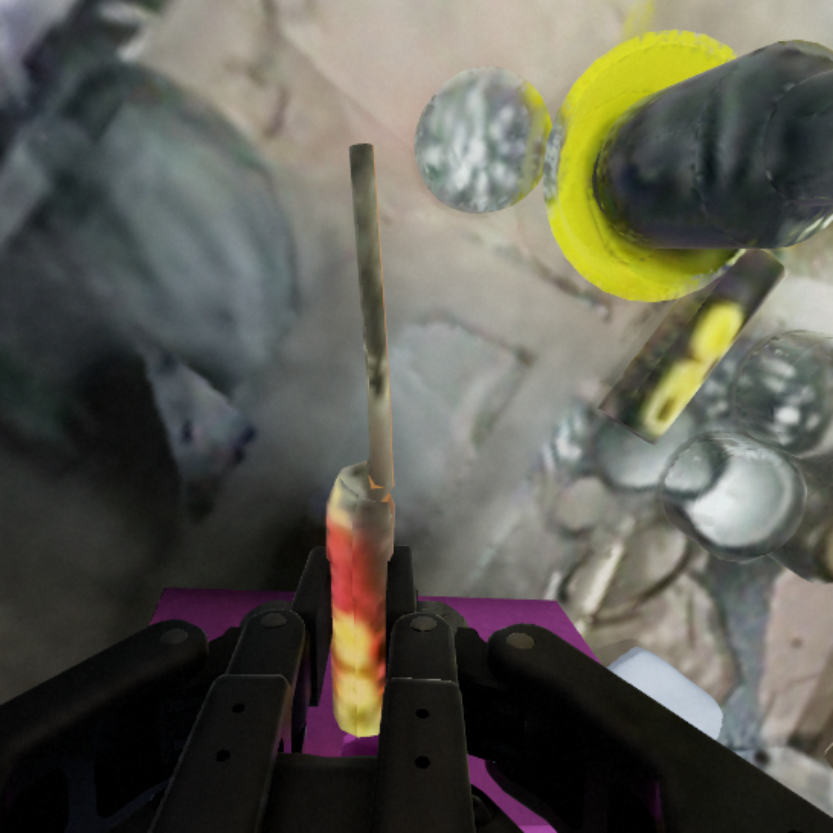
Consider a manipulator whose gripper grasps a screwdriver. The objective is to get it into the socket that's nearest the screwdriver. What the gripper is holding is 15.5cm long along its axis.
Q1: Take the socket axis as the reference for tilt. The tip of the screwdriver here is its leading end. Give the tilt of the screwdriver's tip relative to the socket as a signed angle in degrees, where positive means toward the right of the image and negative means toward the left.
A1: +8°
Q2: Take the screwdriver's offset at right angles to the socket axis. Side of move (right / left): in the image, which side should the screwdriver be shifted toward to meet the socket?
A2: Right
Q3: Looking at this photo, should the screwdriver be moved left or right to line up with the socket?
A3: It should be moved right.
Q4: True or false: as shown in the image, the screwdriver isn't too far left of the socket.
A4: False
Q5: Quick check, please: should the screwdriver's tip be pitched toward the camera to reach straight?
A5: Yes
